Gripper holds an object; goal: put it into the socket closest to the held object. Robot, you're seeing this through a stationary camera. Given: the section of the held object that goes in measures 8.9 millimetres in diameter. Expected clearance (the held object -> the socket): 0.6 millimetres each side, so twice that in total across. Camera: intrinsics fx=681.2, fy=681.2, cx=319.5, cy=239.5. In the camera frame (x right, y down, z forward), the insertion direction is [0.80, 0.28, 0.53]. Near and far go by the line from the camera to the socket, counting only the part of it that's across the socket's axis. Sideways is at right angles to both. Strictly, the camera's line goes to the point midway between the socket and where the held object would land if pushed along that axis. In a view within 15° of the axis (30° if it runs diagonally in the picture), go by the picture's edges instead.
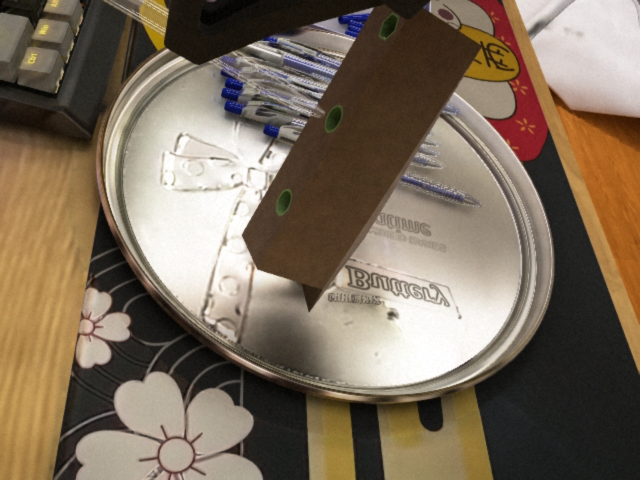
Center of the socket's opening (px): [333, 118]
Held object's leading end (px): [322, 114]
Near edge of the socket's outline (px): [339, 121]
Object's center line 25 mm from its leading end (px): [271, 84]
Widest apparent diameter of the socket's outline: 25 px
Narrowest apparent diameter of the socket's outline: 12 px
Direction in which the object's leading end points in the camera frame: [0.77, 0.36, 0.53]
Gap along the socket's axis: 6.8 mm
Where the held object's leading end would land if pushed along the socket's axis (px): [335, 121]
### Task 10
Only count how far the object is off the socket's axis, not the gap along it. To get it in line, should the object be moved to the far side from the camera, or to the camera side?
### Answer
To the far side from the camera, 2.4 mm.
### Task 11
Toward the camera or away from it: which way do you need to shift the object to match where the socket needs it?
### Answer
Away
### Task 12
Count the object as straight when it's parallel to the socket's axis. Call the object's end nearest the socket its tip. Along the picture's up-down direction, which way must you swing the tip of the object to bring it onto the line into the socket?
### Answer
Upward
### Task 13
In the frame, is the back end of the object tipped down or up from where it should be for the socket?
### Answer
up
